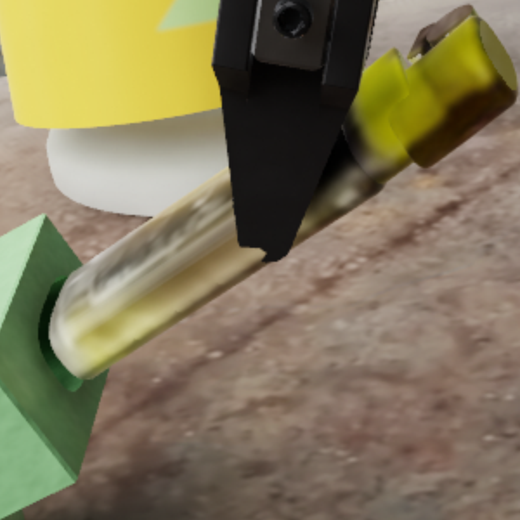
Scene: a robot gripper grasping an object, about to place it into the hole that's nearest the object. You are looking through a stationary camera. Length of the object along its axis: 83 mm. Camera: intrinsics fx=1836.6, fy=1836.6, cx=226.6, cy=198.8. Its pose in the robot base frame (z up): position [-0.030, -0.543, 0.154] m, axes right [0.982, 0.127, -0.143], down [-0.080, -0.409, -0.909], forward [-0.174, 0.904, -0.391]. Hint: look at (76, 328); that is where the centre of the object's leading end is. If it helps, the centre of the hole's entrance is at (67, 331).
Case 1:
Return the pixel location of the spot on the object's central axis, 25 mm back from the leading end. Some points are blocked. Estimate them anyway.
(194, 247)
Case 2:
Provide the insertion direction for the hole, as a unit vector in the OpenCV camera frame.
[-0.84, 0.44, 0.32]
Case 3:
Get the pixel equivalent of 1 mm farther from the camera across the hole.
2.6
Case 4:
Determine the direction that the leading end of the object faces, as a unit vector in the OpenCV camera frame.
[-0.77, 0.53, 0.36]
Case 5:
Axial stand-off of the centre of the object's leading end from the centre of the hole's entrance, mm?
2.6 mm
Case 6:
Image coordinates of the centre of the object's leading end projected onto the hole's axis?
(80, 325)
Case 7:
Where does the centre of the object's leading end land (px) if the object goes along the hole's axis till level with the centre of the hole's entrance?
(63, 335)
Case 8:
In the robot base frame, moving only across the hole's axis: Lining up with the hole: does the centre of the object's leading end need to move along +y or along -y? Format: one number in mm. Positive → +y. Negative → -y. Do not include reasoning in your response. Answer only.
2.1
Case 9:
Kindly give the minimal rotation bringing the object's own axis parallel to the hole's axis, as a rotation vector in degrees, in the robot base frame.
[0, 7, 1]
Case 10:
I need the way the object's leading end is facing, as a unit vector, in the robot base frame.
[-0.86, 0.02, -0.51]
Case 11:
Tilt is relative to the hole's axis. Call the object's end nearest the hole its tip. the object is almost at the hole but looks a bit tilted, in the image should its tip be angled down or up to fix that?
its tip should be angled up.
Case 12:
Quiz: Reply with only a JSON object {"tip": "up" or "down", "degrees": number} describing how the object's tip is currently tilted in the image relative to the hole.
{"tip": "down", "degrees": 6}
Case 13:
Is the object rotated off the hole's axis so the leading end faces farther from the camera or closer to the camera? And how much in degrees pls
3° farther
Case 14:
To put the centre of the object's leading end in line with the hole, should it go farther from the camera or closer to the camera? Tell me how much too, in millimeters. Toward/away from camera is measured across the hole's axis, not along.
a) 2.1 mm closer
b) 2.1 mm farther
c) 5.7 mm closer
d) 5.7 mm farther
b
